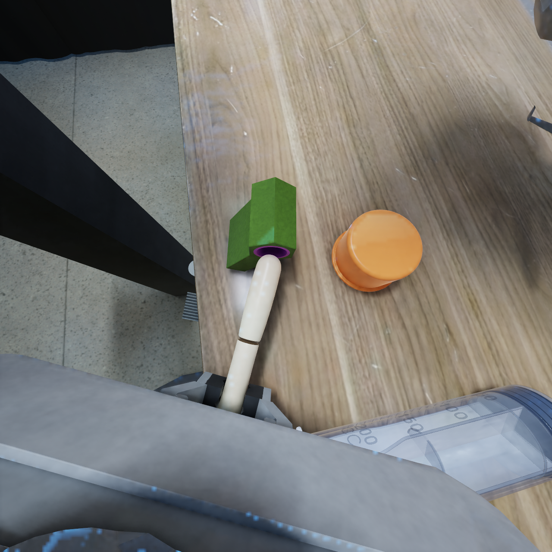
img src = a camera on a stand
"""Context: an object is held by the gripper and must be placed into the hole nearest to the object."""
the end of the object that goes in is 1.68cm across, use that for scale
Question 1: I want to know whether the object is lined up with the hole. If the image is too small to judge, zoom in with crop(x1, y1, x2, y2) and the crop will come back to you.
crop(220, 220, 360, 360)
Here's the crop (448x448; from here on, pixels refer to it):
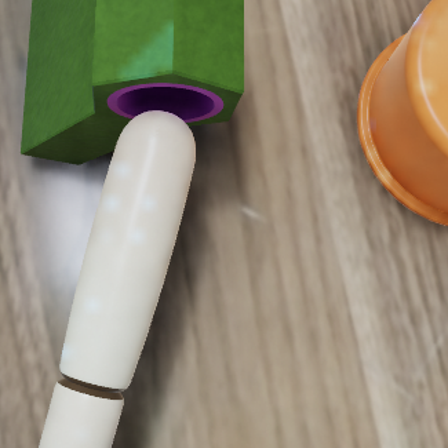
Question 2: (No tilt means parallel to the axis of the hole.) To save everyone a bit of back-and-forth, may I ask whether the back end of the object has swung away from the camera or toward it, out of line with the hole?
Away
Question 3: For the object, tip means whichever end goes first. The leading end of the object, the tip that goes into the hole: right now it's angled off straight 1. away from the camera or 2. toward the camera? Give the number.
2
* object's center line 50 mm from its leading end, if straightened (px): (160, 365)
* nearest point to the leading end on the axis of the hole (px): (165, 113)
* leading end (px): (166, 113)
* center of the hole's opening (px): (165, 105)
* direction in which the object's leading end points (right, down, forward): [0.26, -0.95, 0.16]
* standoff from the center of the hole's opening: 2 mm
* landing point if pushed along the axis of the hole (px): (167, 104)
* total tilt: 14.3°
